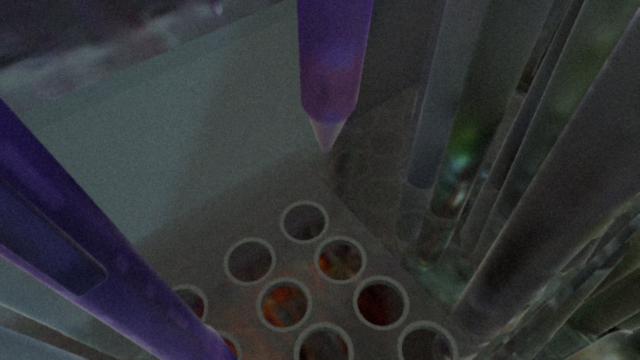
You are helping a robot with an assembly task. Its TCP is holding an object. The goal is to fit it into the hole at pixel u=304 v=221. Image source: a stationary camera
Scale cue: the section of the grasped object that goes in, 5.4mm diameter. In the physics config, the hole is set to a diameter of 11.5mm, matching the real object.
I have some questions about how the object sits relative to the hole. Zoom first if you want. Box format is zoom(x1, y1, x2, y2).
zoom(200, 10, 460, 270)
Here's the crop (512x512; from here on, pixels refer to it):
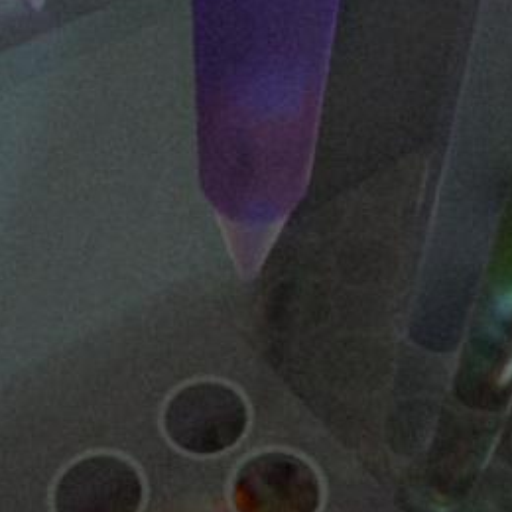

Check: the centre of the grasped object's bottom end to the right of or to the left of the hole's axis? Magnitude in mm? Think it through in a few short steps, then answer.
Lower end at (247, 278), hole at (205, 415)
Gap along the axis ≈ 30.9 mm
Pushed straight in, it lands at (250, 420)
Its miss has a component of 44.5 px right
Scale that way ≈ 7.12 px/mm
Offset = 44.5 / 7.12 = 6.2 mm
Final answer: 6.2 mm right

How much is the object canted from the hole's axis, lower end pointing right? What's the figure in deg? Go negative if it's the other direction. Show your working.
Lower end at (247, 278)
30 mm back along its center line: (261, 52)
If it were straight, that would be at (241, 40)
The difference has a component of 17.9 px right
At about 12.44 px/mm, that's 17.9 / 12.44 = 1.4 mm
Its top leans asin(1.4 / 30) = 3° that way, so its lower end points left
Final answer: -3

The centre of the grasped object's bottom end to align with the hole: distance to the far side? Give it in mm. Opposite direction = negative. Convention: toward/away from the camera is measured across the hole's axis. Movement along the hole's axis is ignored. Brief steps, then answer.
Lower end at (247, 278), hole at (205, 415)
Gap along the axis ≈ 30.9 mm
Pushed straight in, it lands at (250, 420)
Its miss has a component of 8.0 px to the near side
Scale that way ≈ 6.17 px/mm
Offset = 8.0 / 6.17 = 1.3 mm
Final answer: 1.3

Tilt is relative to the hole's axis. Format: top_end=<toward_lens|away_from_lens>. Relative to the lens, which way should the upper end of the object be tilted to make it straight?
top_end=away_from_lens

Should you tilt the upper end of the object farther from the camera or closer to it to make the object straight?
farther
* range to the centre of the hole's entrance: 11.8 cm
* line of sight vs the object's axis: 37 degrees
